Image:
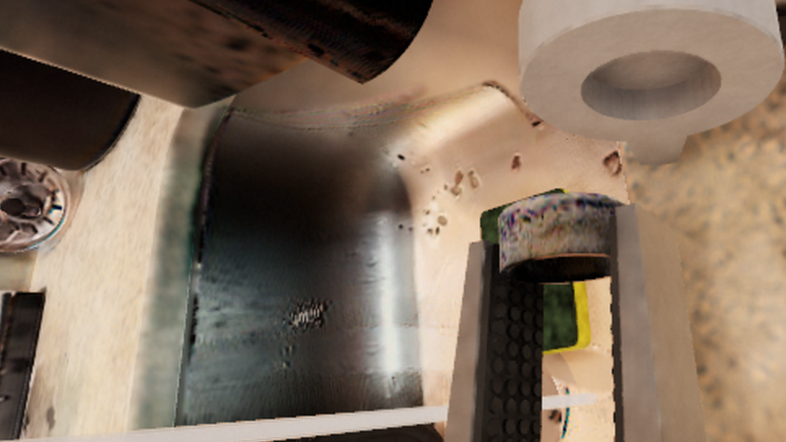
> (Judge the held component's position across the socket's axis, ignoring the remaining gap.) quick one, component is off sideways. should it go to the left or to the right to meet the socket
to the right

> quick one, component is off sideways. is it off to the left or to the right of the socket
to the left

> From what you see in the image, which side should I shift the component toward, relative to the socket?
The right

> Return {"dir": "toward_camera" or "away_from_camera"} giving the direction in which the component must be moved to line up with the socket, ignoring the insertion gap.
{"dir": "toward_camera"}

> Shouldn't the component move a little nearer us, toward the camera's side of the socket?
Yes

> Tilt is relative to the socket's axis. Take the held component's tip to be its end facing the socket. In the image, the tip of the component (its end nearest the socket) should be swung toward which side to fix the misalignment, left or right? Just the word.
right

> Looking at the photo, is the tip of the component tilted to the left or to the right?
To the left.

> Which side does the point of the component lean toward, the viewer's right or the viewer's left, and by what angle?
The viewer's left, 2°
